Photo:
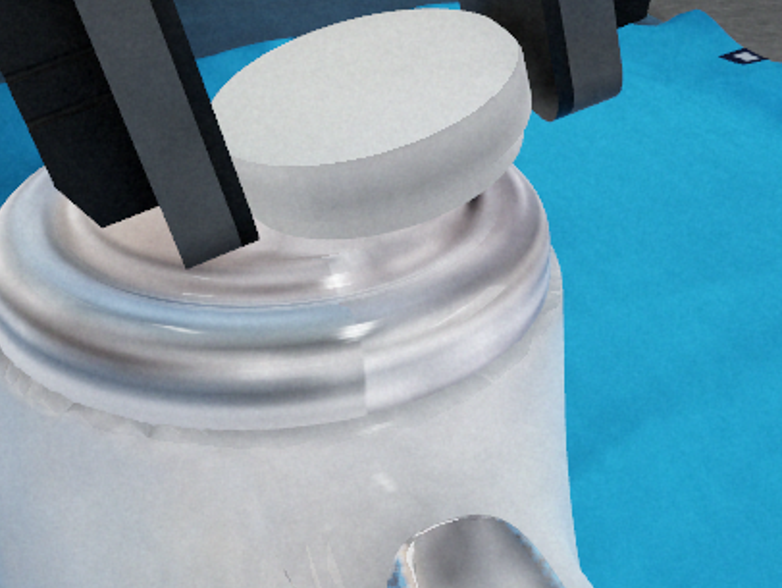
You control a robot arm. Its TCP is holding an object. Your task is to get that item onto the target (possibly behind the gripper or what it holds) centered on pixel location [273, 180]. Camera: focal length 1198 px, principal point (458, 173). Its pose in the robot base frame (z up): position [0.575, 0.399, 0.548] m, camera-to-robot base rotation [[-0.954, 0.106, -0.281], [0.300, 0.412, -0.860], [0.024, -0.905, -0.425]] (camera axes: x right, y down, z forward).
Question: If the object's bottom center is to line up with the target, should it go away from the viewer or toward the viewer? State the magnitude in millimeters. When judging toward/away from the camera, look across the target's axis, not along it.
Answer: Away, 4.9 mm
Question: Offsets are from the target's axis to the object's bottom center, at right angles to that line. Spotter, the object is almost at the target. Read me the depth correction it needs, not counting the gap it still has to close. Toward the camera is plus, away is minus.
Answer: -4.9 mm
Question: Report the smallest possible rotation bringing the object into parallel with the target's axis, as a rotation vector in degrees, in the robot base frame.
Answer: [2, -15, 0]
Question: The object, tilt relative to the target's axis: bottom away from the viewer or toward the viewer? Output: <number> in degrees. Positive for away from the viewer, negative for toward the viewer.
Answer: 4
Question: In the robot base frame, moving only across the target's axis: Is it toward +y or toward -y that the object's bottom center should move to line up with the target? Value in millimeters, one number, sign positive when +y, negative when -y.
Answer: -6.9
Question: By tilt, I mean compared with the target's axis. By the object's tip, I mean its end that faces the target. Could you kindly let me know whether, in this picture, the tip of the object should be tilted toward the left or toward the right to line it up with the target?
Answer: The tip should be tilted toward the left.
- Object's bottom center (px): (382, 155)
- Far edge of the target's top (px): (278, 105)
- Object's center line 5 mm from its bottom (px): (369, 110)
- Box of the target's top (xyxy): [67, 105, 473, 281]
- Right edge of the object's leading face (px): (523, 121)
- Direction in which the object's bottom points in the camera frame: [0.21, 0.84, 0.50]
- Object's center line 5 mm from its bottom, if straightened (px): (382, 106)
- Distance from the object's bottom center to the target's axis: 11.7 mm
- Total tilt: 15°
